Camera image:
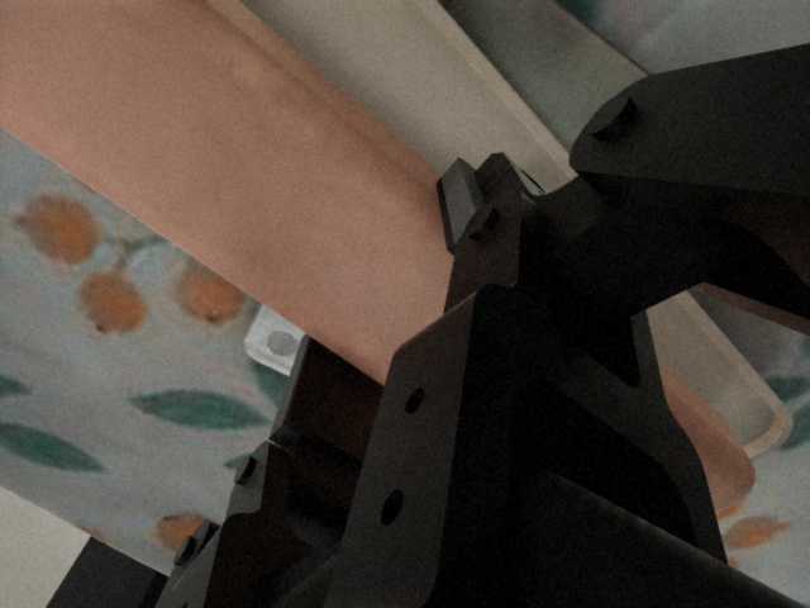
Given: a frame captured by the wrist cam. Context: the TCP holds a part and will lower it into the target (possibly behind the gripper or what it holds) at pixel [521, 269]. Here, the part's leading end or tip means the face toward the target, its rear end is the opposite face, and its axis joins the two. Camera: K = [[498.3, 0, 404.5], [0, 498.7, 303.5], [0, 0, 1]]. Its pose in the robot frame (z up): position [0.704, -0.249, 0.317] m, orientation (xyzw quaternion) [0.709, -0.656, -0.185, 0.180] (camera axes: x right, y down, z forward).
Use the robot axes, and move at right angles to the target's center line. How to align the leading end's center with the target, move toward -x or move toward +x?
+x

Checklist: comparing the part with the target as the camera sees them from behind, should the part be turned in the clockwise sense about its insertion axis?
Yes

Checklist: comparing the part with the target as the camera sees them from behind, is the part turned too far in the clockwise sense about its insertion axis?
No

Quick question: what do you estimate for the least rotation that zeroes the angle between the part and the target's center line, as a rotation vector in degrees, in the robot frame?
[2, -1, 0]

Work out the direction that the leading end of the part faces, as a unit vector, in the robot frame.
[-0.01, -0.03, -1.00]

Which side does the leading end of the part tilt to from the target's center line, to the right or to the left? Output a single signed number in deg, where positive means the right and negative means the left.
+1

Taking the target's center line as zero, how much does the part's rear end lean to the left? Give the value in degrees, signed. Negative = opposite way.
+1

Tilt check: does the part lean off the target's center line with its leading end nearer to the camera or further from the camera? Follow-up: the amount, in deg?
further, 1°

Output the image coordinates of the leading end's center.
(418, 276)

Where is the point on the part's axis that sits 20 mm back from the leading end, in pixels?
(415, 318)

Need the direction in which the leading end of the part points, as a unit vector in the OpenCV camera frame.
[0.06, -0.49, 0.87]

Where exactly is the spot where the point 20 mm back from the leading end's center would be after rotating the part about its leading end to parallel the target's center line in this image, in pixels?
(417, 319)

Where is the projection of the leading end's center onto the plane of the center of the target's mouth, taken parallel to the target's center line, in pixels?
(418, 268)
